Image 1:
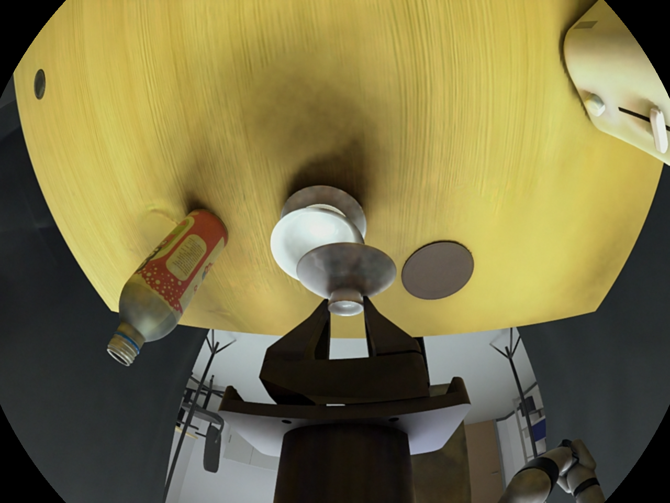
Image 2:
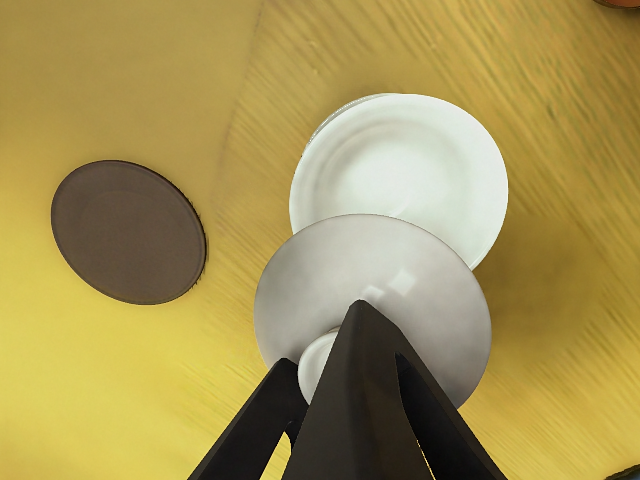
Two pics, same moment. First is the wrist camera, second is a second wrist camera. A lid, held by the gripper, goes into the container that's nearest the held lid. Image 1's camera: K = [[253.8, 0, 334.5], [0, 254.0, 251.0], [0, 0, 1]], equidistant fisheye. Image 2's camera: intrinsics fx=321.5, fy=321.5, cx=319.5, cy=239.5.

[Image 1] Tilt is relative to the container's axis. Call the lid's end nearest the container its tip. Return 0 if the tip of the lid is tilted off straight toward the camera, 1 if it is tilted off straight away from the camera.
0
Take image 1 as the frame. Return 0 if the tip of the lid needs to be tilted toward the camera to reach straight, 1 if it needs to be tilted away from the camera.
1
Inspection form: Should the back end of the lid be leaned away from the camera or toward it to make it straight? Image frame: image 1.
The back end should be leaned 14° toward the camera.
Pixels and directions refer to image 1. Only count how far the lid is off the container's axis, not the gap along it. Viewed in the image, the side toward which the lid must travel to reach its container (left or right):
Left
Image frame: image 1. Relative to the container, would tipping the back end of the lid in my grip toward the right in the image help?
No
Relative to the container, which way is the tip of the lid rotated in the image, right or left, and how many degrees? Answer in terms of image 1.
Left, 4 degrees
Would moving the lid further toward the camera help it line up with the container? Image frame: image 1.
No
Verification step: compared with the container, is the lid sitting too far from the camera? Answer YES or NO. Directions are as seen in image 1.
NO
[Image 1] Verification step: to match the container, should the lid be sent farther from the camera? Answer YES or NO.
YES
